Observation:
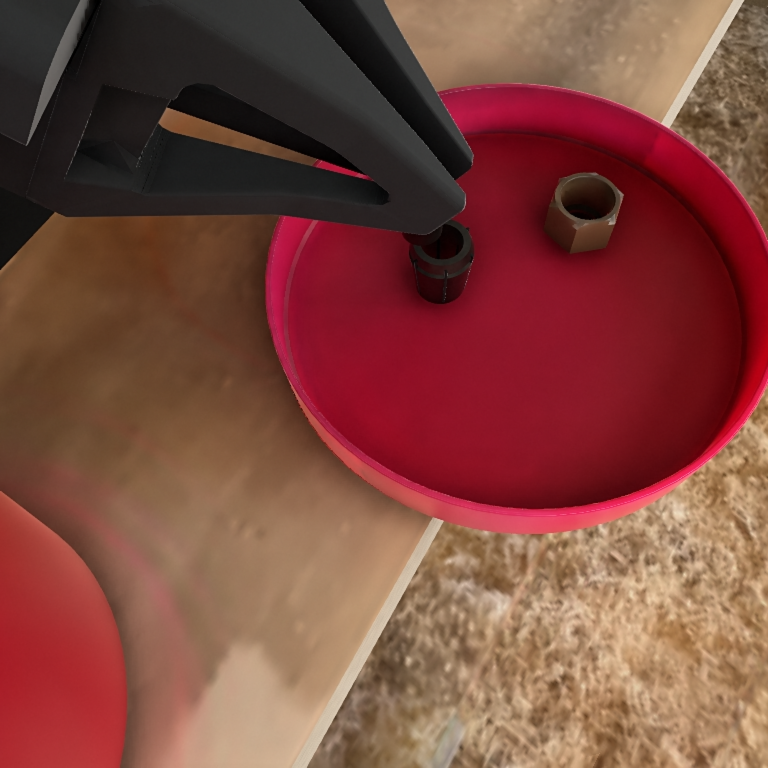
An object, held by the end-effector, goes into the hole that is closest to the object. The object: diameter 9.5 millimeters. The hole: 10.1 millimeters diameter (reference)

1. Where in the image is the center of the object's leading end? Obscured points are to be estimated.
x=421, y=229

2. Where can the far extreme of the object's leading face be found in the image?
x=422, y=212

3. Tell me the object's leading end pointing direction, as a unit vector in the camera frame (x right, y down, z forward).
[0.06, 0.41, 0.91]

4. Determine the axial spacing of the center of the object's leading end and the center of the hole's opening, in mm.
2.9 mm

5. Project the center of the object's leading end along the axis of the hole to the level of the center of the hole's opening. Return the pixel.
x=421, y=237

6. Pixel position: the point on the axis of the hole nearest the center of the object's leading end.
x=442, y=233

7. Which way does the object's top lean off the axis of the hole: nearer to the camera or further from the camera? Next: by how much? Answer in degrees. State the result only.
nearer, 1°

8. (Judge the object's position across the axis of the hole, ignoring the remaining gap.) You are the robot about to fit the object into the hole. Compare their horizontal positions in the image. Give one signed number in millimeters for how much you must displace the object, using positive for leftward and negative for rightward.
-4.8 mm

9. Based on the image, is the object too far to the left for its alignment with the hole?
Yes

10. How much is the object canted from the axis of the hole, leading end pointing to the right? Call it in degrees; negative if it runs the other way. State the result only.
1

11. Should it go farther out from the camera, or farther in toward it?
Farther in toward the camera, 1.1 mm.

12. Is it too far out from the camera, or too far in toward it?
Too far out from the camera, 1.1 mm.
